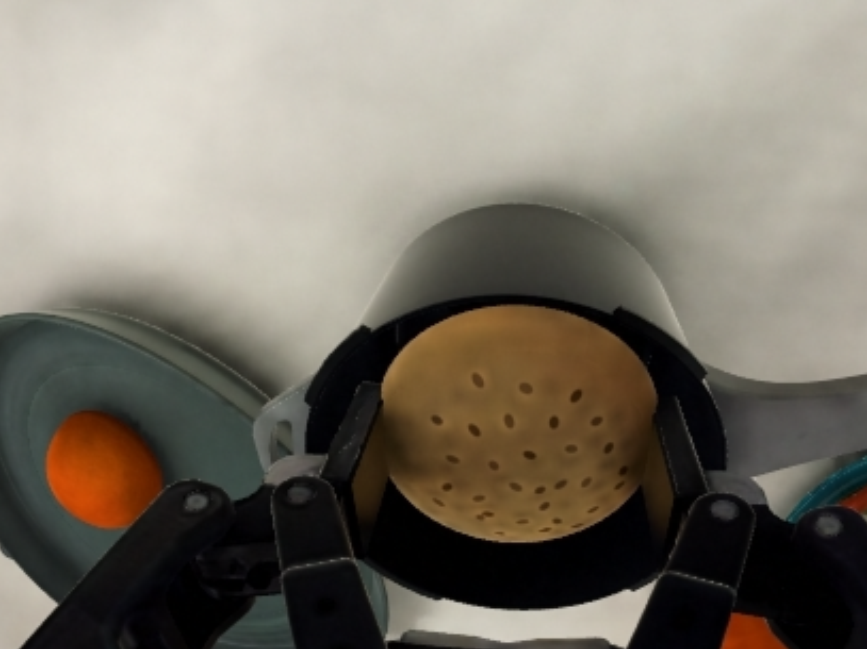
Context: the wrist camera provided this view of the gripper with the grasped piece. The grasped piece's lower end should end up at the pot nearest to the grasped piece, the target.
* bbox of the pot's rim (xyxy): [312, 301, 721, 605]
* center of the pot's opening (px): x=513, y=484
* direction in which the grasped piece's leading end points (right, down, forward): [0.02, -0.38, 0.92]
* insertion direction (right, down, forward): [0.00, -0.30, 0.95]
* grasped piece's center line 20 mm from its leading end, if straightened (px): x=513, y=476
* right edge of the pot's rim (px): x=717, y=489
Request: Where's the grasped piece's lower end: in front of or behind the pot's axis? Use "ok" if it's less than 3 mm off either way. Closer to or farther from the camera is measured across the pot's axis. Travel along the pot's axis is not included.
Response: in front
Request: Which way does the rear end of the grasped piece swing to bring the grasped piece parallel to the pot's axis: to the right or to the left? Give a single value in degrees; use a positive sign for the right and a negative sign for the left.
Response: 1
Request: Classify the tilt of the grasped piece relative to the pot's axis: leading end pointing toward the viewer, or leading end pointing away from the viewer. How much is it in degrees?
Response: toward, 5 degrees
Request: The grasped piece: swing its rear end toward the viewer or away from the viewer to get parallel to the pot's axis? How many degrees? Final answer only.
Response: toward, 5 degrees
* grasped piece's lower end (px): x=517, y=421
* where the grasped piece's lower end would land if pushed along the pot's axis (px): x=518, y=411
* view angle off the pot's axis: 43 degrees
